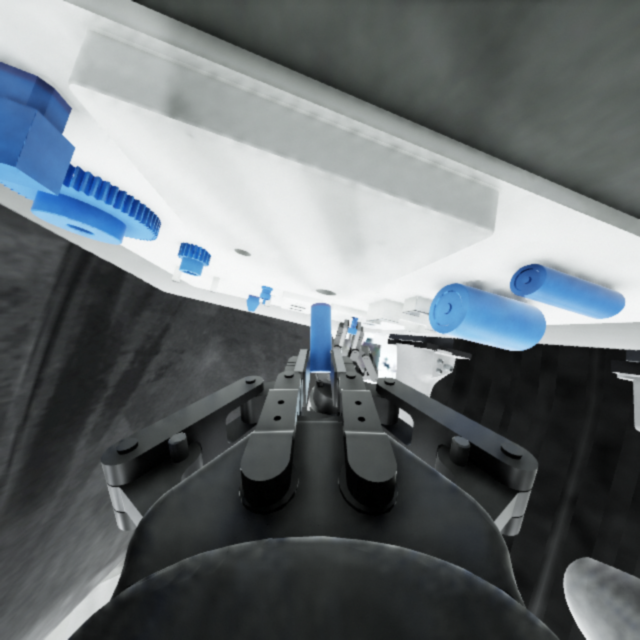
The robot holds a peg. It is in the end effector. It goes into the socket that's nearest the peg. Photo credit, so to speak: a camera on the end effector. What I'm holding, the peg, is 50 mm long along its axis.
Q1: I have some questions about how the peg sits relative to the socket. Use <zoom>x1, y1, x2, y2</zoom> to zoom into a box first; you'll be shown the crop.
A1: <zoom>230, 260, 360, 390</zoom>
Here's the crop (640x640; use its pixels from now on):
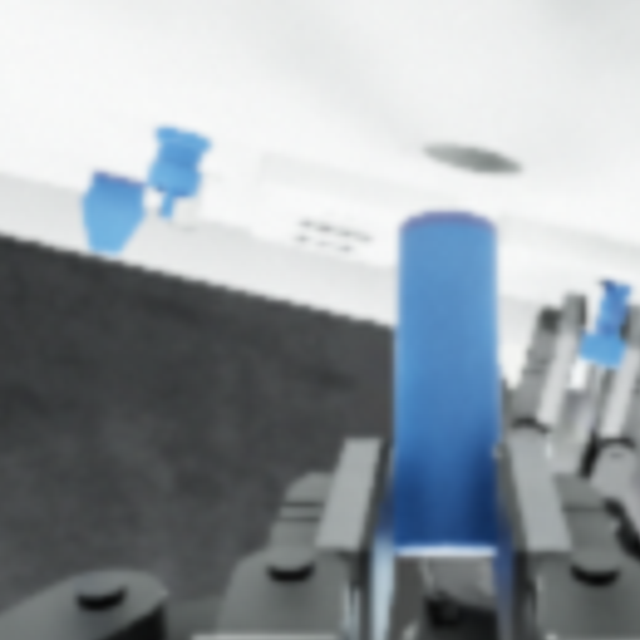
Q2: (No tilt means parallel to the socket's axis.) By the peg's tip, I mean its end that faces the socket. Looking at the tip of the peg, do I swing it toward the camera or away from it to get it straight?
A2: Toward
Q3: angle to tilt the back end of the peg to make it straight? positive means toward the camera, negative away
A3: -12°
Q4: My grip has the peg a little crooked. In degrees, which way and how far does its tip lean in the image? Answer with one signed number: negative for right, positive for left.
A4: 11°
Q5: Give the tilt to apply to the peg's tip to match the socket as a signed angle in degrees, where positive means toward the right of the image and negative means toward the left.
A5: +11°
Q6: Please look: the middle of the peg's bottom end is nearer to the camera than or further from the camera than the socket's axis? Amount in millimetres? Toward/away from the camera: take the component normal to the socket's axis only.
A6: Hard to tell from this view: somewhere between 11.0 mm nearer and 3.0 mm further. I'd look again from closer, or from another side.
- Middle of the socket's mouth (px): [473, 160]
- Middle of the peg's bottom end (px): [447, 227]
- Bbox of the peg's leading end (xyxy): [397, 208, 497, 244]
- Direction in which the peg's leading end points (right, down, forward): [0.00, -0.95, 0.30]
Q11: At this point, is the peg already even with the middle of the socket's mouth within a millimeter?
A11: No
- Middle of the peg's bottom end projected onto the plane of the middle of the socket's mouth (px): [462, 154]
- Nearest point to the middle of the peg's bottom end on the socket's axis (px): [458, 233]
